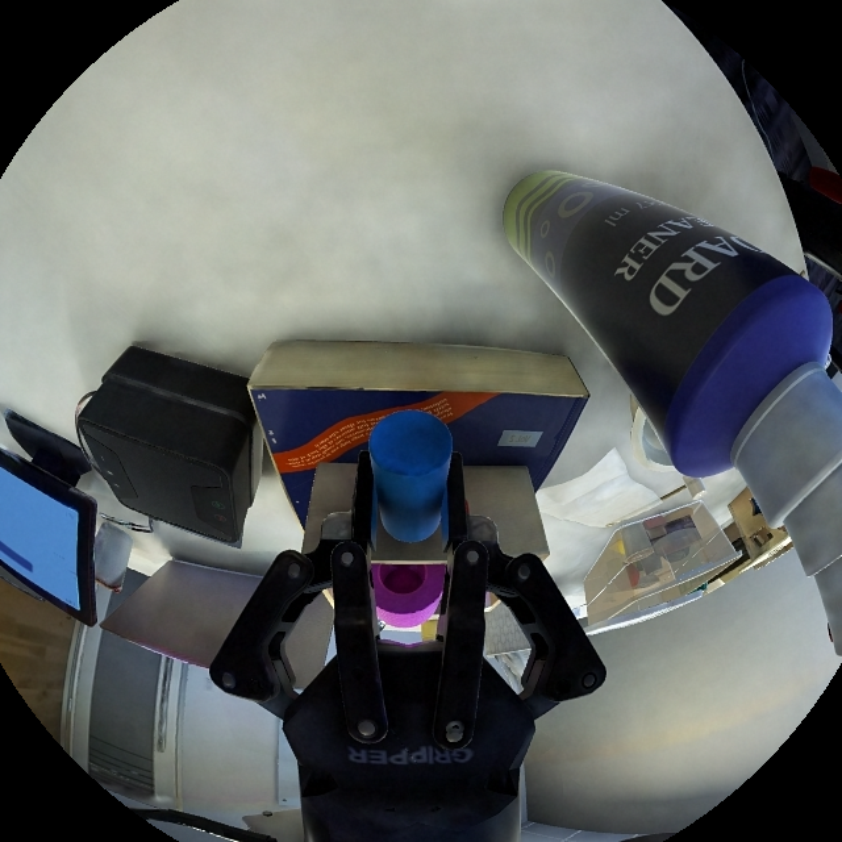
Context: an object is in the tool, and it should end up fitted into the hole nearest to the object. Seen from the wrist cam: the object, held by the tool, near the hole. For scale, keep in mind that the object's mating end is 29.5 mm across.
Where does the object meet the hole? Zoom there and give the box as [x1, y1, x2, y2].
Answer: [250, 380, 540, 670]
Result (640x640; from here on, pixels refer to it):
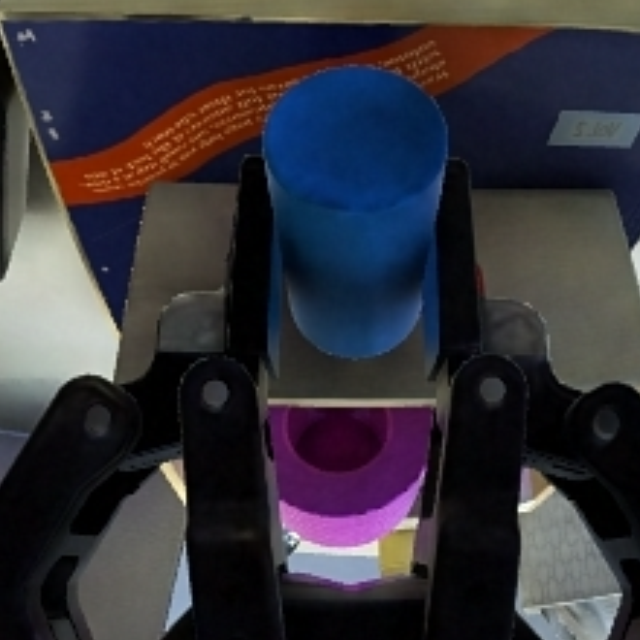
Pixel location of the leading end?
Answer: (356, 298)
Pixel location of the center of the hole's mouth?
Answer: (337, 424)
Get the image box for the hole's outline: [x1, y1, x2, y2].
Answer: [286, 379, 388, 472]
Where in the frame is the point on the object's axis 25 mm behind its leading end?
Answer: (355, 242)
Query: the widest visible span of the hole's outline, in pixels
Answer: 102
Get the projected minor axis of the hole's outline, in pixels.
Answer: 93
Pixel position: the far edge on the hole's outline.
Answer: (336, 378)
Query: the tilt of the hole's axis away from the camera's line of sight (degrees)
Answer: 19
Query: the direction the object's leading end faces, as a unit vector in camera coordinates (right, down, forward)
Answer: [-0.02, 0.66, 0.75]
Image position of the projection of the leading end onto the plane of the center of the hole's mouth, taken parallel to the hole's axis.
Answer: (354, 410)
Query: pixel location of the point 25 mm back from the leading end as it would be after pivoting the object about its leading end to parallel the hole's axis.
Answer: (356, 237)
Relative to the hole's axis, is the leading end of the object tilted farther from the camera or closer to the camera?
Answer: Farther
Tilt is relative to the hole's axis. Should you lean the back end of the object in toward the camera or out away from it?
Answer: away
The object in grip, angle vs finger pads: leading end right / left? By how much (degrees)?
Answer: 2 degrees right
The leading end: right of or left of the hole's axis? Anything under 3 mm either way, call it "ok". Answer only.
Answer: Right
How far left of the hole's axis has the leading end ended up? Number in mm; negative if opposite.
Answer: -5.3
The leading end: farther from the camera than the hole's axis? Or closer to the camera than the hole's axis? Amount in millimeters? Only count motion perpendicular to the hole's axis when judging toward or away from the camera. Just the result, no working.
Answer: 4.8 mm farther
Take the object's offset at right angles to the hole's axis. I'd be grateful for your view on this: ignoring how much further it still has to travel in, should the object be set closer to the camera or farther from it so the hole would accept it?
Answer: closer
